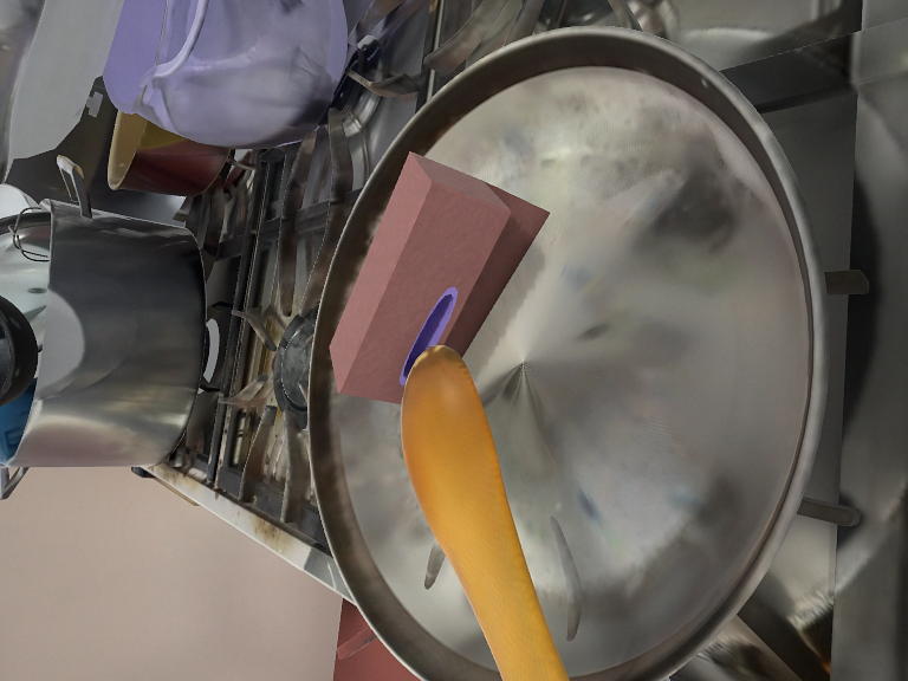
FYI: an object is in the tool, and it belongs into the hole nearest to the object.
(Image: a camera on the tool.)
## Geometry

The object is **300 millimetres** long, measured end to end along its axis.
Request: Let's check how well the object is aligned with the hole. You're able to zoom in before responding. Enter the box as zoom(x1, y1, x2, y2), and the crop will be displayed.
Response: zoom(160, 121, 720, 681)
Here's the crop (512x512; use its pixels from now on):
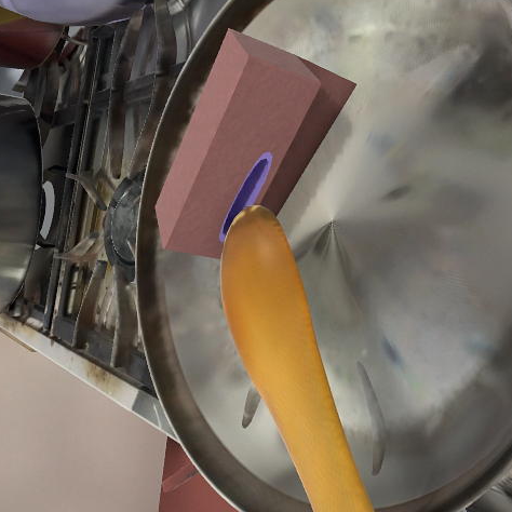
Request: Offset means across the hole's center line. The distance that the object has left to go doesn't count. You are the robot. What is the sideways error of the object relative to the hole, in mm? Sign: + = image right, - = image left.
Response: -8.7 mm
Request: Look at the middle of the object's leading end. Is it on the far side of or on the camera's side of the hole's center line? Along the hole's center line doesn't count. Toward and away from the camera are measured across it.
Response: Camera's side
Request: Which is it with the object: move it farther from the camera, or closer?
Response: Move it farther from the camera, 4.3 mm.
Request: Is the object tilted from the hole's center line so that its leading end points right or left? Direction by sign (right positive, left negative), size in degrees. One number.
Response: 0
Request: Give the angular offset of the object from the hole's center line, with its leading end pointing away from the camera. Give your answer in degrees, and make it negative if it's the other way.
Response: -1
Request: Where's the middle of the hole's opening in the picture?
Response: x=245, y=199
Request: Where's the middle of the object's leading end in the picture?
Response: x=233, y=225
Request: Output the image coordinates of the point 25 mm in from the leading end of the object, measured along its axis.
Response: x=249, y=266
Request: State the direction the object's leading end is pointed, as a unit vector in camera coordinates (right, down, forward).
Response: [-0.28, -0.56, 0.78]
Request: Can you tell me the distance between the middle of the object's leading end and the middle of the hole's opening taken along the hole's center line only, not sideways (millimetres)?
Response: 19.2
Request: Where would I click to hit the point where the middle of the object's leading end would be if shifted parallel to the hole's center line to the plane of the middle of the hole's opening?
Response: x=223, y=199
